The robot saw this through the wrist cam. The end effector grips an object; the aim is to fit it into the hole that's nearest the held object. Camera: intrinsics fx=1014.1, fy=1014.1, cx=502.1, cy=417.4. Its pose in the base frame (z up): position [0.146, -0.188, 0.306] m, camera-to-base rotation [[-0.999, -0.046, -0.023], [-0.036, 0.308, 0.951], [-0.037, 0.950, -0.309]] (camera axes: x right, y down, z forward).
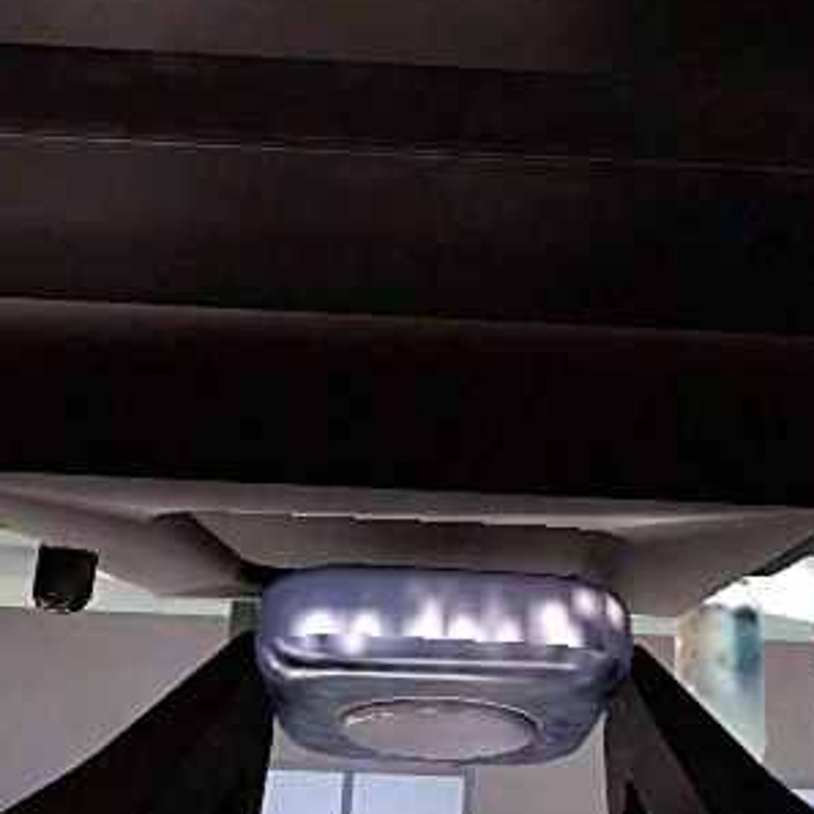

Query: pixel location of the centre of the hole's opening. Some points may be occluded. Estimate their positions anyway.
(401, 566)
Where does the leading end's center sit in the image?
(442, 637)
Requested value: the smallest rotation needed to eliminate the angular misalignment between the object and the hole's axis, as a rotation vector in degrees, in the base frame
[-14, 1, 0]
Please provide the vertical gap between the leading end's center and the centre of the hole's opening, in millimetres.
7.6 mm
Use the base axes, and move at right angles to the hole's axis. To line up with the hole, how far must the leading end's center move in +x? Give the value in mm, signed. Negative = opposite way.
5.1
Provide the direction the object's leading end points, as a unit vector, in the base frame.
[0.01, 0.24, -0.97]
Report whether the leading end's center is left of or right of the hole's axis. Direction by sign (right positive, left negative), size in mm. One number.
5.2
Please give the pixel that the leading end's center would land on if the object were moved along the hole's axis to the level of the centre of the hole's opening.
(446, 572)
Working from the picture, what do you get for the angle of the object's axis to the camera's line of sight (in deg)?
71°
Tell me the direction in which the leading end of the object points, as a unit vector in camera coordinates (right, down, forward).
[0.02, -0.85, 0.52]
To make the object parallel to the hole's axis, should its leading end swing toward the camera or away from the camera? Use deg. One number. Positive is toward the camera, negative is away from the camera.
14
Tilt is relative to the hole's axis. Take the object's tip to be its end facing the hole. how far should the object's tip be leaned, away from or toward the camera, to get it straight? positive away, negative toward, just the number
-14°
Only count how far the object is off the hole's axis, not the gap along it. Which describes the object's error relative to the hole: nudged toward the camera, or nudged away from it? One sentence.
It's nudged away from the camera.
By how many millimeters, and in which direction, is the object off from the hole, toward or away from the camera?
2.9 mm away from the camera
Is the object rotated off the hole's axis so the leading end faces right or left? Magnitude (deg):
0°
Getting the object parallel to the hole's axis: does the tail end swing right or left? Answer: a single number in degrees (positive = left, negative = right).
0
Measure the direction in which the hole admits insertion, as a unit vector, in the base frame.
[0.00, 0.00, -1.00]
